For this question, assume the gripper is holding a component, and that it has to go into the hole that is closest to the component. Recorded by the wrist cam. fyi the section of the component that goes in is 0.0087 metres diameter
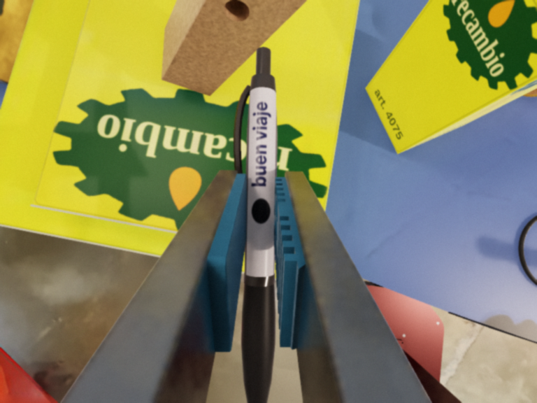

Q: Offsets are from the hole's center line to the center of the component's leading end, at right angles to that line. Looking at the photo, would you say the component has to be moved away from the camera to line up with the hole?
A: Yes
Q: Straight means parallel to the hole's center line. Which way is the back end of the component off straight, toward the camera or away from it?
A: Away from the camera, by 3°.
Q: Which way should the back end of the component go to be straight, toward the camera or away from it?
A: Toward the camera, by 3°.
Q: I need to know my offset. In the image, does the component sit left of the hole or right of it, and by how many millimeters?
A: Right of it, 10.1 mm
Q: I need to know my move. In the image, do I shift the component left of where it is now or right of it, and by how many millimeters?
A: Left of it, 10.1 mm
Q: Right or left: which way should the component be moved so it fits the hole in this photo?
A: left
